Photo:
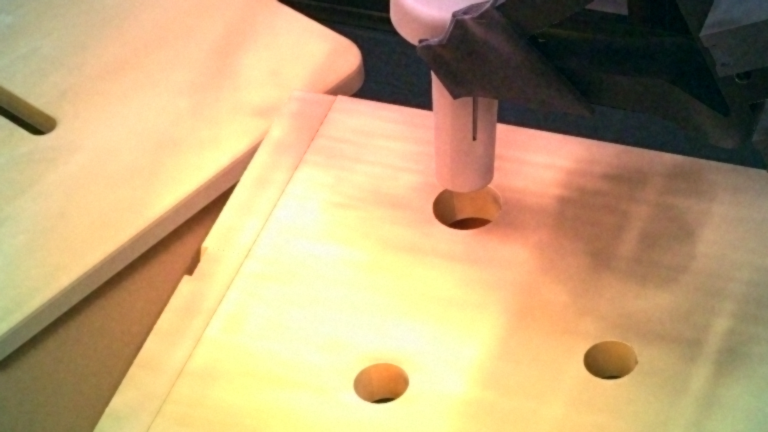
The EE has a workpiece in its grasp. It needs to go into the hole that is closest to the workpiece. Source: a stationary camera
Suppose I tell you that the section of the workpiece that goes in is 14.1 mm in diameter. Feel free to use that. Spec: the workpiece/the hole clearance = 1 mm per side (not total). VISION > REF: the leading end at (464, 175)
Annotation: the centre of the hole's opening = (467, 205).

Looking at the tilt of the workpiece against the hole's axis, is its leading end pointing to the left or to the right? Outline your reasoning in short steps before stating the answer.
Leading end at (464, 175)
30 mm back along its center line: (465, 70)
If it were straight, that would be at (454, 77)
The difference has a component of 12.2 px to the right
At about 4.43 px/mm, that's 12.2 / 4.43 = 2.8 mm
Its top leans asin(2.8 / 30) = 5° that way, so its leading end points to the left
Answer: left

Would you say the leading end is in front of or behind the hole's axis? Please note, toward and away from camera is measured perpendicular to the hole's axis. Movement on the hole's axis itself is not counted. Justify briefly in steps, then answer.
Leading end at (464, 175), hole at (467, 205)
Gap along the axis ≈ 10.3 mm
Pushed straight in, it lands at (467, 207)
Its miss has a component of 1.9 px toward the viewer
Scale that way ≈ 2.9 px/mm
Offset = 1.9 / 2.9 = 0.7 mm
Answer: in front

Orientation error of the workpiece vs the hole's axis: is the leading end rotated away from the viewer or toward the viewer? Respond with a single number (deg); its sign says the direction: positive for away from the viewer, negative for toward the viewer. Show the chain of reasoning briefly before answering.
Leading end at (464, 175)
30 mm back along its center line: (465, 70)
If it were straight, that would be at (454, 77)
The difference has a component of 6.3 px away from the viewer
At about 2.87 px/mm, that's 6.3 / 2.87 = 2.2 mm
Its top leans asin(2.2 / 30) = 4° that way, so its leading end points toward the viewer
Answer: -4

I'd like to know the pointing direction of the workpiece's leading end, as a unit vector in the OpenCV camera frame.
[0.01, 0.78, 0.63]

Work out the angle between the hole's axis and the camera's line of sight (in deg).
47°
